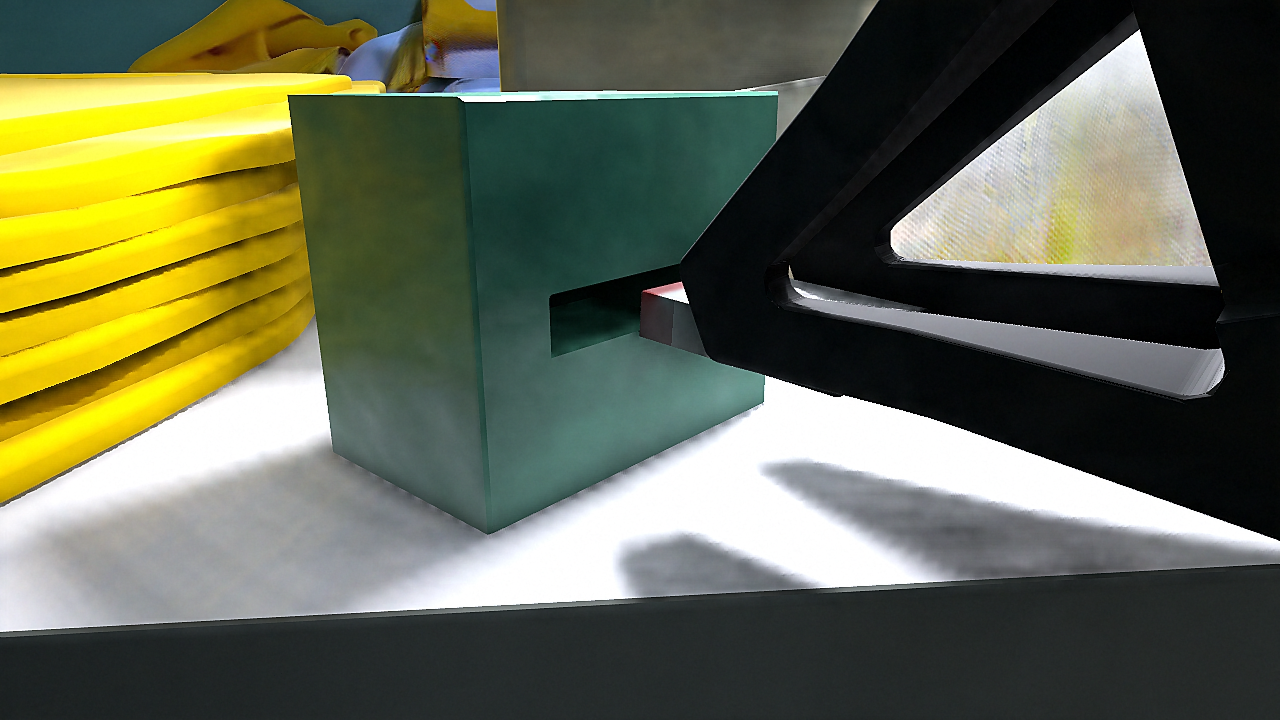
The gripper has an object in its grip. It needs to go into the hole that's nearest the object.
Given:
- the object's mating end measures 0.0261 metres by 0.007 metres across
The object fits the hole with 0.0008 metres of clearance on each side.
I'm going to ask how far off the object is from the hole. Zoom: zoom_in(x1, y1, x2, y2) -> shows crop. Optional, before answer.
zoom_in(460, 110, 870, 520)
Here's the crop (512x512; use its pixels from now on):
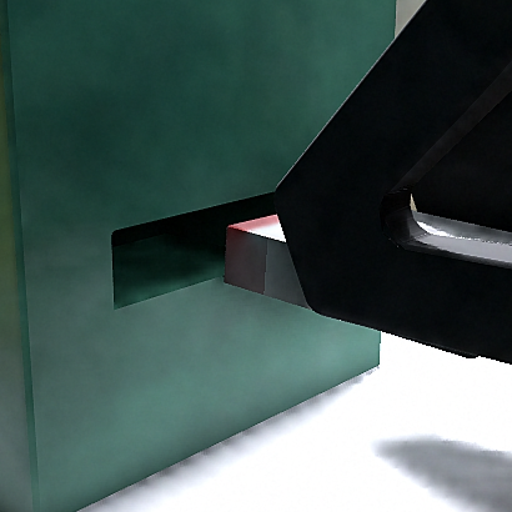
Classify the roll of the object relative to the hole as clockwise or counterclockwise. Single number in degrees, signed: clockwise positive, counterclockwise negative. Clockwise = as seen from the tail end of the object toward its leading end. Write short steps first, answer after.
Across its leading end, its midline runs from x=288, y=262 to x=292, y=209
Matched to the hole, that would run from x=288, y=262 to x=291, y=209
So it's rolled about 1° clockwise
Final answer: +1
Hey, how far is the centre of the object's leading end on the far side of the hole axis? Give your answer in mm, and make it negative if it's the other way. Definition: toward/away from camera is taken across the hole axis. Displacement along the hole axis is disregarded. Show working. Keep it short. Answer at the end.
Leading end at x=290, y=236, hole at x=201, y=246
Gap along the axis ≈ 0.5 mm
Pushed straight in, it lands at x=287, y=235
Its miss has a component of 81.2 px to the far side
Scale that way ≈ 5.2 px/mm
Offset = 81.2 / 5.2 = 15.6 mm
Final answer: +15.6
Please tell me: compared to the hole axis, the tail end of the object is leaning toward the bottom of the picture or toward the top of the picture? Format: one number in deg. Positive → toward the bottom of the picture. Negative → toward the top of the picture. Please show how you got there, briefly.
Leading end at x=290, y=236
10 mm back along its center line: x=355, y=253
If it were straight, that would be at x=355, y=249
The difference has a component of 4.3 px toward the bottom of the picture
At about 8.33 px/mm, that's 4.3 / 8.33 = 0.5 mm
Its tail end leans asin(0.5 / 10) = 3° that way, so its leading end points toward the top of the picture
Final answer: +3
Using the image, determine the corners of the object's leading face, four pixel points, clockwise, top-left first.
x=225, y=224, x=350, y=195, x=345, y=245, x=221, y=281
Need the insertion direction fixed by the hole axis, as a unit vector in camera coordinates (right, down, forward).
[-0.75, -0.21, 0.63]
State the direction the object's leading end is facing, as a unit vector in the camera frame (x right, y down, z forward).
[-0.75, -0.26, 0.61]
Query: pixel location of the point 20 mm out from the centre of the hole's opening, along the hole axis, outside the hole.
x=343, y=278
